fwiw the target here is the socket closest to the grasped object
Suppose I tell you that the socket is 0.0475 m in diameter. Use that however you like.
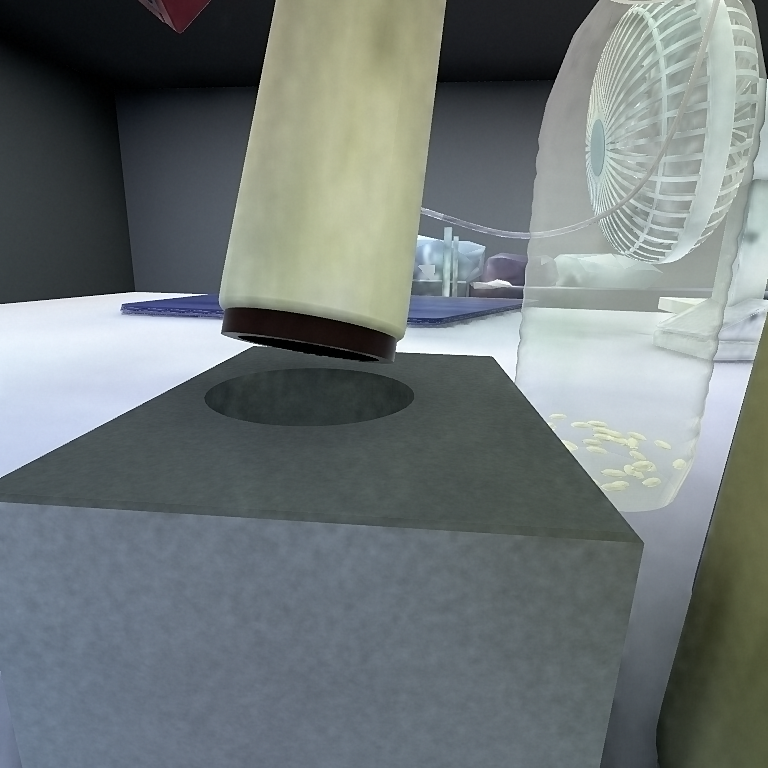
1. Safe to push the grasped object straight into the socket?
Not yet. Swing the grasped object's rear end 10 degrees left and 15 degrees to the near side, pivoting on its bottom. Then slide it straight in.
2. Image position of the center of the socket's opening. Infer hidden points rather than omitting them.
[312, 391]
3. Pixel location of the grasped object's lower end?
[310, 349]
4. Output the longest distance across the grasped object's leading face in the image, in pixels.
175
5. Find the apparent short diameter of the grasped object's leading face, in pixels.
12
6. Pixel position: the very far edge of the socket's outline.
[312, 368]
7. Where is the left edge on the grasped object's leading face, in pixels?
[222, 334]
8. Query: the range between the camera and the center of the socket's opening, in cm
11.0 cm
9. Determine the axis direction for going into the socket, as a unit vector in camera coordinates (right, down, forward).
[-0.03, 0.97, 0.26]
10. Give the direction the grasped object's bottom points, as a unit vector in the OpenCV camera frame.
[-0.16, 0.99, -0.02]
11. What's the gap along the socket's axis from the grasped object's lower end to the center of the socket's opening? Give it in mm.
9.9 mm
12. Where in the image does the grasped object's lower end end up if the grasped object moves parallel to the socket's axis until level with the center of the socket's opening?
[310, 391]
